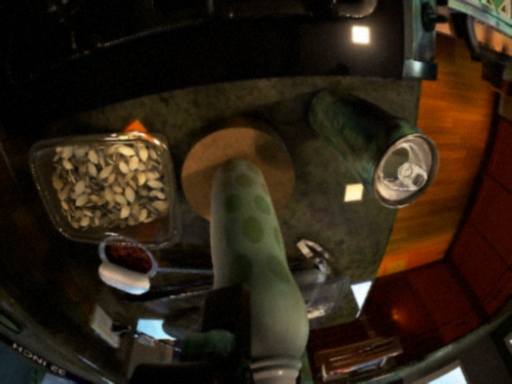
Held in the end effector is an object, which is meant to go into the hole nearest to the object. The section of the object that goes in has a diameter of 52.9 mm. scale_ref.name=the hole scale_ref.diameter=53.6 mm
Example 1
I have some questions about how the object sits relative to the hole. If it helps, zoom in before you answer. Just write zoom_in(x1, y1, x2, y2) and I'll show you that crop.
zoom_in(150, 80, 430, 360)
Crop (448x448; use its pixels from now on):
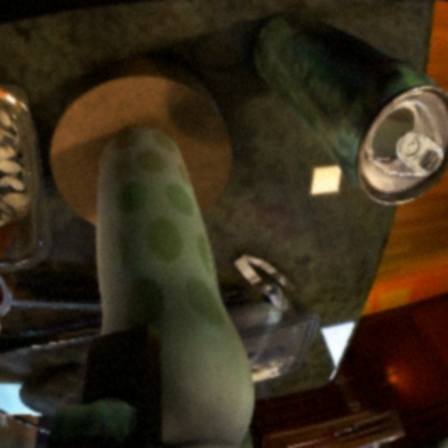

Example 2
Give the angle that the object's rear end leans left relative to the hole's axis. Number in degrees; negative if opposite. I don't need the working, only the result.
-3

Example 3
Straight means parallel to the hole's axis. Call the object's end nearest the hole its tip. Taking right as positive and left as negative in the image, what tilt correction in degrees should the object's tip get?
3°

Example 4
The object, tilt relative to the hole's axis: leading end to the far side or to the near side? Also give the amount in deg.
far side, 1°

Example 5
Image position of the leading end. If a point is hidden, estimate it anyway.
[140, 164]

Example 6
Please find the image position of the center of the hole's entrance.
[141, 165]

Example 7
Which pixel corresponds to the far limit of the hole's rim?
[141, 199]

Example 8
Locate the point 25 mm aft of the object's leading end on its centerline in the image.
[143, 184]

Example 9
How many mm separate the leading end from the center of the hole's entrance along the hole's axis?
4.1 mm

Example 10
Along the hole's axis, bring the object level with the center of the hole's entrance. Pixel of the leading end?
[140, 161]
